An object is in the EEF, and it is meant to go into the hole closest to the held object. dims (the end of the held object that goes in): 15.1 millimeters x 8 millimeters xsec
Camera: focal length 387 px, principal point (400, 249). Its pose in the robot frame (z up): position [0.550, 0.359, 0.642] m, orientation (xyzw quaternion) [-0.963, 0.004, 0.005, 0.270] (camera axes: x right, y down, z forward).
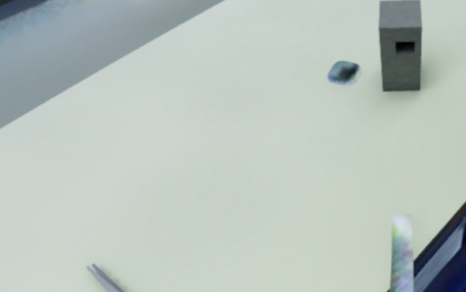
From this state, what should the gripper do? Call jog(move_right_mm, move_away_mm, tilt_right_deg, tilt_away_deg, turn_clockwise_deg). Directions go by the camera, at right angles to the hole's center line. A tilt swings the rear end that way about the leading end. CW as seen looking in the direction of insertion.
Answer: jog(5.5, -4.7, -1, 14, -6)
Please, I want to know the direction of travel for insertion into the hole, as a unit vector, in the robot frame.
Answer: [0.00, 1.00, 0.00]
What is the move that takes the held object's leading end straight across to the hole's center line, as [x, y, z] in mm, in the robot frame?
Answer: [5.5, 0.0, 4.7]
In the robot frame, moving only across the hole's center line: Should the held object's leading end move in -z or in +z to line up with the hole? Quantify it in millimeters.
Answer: +z, 4.7 mm
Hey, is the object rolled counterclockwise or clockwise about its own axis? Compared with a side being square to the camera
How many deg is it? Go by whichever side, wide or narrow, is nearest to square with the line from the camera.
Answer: Clockwise, 6 degrees
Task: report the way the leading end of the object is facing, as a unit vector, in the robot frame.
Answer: [-0.01, 0.97, -0.24]
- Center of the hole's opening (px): (405, 48)
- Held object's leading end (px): (401, 217)
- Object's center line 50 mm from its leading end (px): (402, 264)
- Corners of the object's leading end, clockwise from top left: (392, 213), (411, 214), (410, 222), (391, 221)
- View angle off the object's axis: 40 degrees
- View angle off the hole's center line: 31 degrees
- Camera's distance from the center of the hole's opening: 46.9 cm
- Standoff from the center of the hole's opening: 220.9 mm
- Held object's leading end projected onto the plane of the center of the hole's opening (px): (400, 52)
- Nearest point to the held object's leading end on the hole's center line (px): (408, 214)
